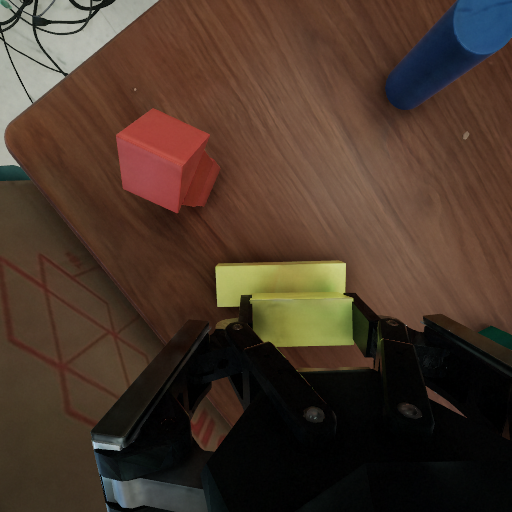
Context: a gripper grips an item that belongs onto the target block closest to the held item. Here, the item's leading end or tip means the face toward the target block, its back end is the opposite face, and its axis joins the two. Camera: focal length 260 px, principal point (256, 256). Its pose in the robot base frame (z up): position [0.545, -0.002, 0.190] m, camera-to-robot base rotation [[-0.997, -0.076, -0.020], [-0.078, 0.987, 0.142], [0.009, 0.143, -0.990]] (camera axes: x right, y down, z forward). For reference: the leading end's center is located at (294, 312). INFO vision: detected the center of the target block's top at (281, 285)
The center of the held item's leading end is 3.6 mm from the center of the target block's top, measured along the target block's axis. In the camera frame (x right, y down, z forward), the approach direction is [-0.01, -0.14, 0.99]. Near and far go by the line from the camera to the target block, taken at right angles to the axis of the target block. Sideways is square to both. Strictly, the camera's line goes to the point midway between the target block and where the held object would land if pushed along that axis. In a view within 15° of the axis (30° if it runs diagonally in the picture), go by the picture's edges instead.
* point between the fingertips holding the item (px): (296, 304)
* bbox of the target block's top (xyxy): [214, 262, 346, 307]
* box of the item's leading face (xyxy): [250, 291, 337, 333]
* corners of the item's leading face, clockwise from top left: (250, 293), (337, 291), (337, 331), (250, 333)
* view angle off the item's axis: 15.8°
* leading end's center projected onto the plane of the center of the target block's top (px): (293, 310)
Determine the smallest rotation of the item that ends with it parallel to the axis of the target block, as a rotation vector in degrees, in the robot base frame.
[-8, 0, 0]
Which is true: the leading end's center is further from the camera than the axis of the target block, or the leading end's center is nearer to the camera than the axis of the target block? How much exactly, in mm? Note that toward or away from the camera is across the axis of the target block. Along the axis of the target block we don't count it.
20.1 mm further
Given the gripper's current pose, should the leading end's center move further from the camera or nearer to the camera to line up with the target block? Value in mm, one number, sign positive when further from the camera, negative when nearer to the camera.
-20.1
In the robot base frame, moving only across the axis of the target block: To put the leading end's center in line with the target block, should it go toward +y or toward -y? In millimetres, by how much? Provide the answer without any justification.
17.3 mm -y
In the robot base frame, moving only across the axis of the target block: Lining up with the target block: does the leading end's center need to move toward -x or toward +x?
+x
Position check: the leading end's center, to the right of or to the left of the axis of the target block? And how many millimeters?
1.1 mm right
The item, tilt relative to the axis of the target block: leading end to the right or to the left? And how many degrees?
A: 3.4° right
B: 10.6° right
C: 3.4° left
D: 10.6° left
C
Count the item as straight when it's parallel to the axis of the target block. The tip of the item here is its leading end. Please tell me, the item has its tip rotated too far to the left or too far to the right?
Too far to the left.
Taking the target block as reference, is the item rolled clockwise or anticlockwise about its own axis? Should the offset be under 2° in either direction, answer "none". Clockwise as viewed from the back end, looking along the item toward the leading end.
none
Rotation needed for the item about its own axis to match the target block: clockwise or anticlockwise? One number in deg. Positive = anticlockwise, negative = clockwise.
0.5
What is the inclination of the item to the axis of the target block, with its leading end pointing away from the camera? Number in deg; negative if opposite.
6.8
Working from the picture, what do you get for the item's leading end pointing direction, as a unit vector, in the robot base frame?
[0.00, 0.13, -0.99]
